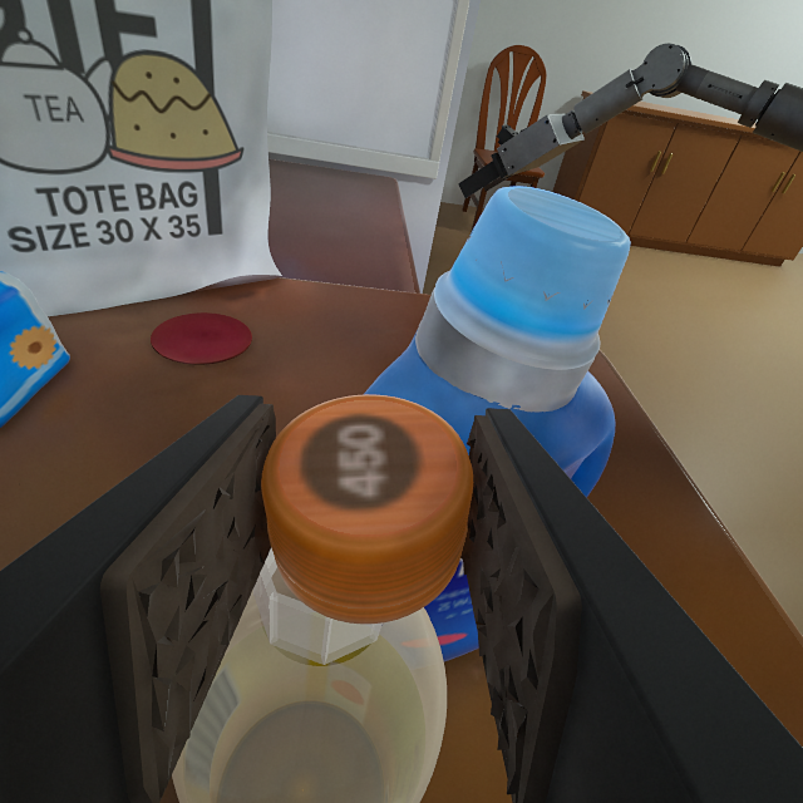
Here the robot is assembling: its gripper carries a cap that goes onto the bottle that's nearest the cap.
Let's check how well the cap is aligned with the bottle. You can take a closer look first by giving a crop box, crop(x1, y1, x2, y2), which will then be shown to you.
crop(190, 370, 560, 740)
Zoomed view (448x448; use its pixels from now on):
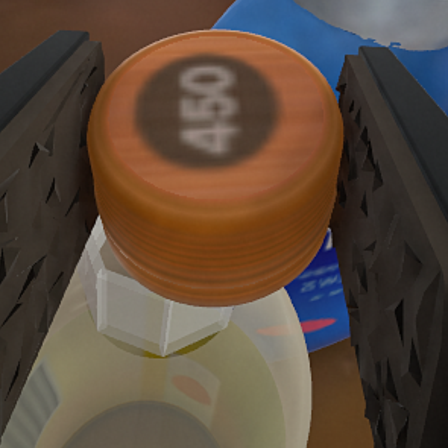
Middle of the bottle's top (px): (170, 214)
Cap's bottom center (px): (217, 195)
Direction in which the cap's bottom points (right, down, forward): [-0.04, 0.74, 0.67]
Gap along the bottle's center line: 5 mm
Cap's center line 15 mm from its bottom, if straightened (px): (231, 122)
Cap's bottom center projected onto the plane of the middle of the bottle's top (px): (213, 216)

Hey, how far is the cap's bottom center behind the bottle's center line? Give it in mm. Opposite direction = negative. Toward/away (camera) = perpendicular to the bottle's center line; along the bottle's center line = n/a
1

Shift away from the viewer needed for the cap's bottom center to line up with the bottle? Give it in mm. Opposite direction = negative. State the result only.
-1

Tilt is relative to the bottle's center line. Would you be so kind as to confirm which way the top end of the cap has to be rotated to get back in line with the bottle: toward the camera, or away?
Away

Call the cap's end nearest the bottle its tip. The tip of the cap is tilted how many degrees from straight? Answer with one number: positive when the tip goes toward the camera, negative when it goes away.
-4°

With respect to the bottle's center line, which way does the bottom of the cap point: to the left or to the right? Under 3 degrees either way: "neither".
Right

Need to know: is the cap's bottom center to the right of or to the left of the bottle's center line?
Right

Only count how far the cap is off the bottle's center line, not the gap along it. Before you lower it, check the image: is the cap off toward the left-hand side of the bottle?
No
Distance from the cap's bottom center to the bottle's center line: 6 mm
